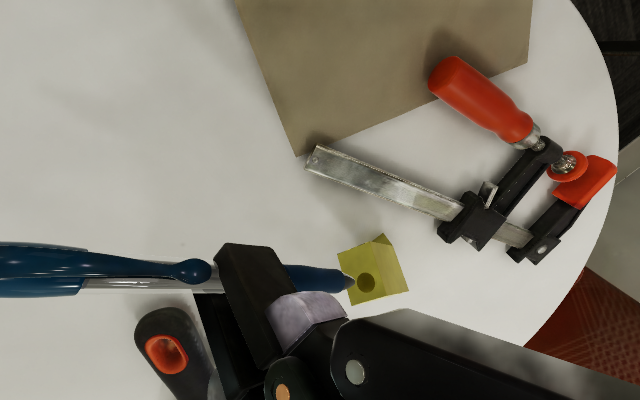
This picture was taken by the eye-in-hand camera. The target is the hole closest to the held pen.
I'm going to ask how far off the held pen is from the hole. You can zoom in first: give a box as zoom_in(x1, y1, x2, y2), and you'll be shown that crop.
zoom_in(260, 190, 400, 330)
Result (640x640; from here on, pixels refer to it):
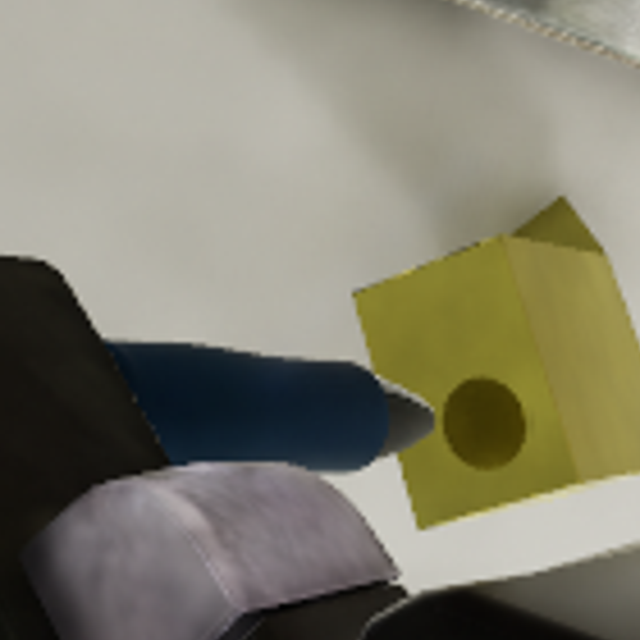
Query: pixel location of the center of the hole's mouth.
(483, 423)
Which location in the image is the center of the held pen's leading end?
(422, 419)
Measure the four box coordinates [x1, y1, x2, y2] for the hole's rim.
[442, 377, 525, 470]
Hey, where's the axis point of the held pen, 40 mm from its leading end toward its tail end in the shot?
(193, 410)
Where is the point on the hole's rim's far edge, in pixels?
(442, 426)
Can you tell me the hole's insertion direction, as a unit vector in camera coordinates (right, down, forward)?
[0.54, 0.20, 0.81]
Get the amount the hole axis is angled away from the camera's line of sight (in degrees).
24°
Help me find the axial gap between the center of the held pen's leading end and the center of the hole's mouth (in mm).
30 mm
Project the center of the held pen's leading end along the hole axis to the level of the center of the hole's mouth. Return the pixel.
(522, 412)
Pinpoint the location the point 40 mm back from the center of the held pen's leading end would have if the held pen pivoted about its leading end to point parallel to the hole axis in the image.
(220, 434)
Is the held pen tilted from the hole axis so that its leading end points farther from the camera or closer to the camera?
closer
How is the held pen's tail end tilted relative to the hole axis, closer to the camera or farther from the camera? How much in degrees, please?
farther, 4°
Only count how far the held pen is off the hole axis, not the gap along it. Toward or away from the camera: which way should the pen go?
Away from the camera
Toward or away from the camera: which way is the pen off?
Toward the camera
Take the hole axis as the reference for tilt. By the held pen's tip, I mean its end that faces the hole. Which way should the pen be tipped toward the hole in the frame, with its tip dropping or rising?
rising
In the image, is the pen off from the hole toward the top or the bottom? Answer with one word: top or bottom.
top
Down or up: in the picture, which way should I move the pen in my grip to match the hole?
down
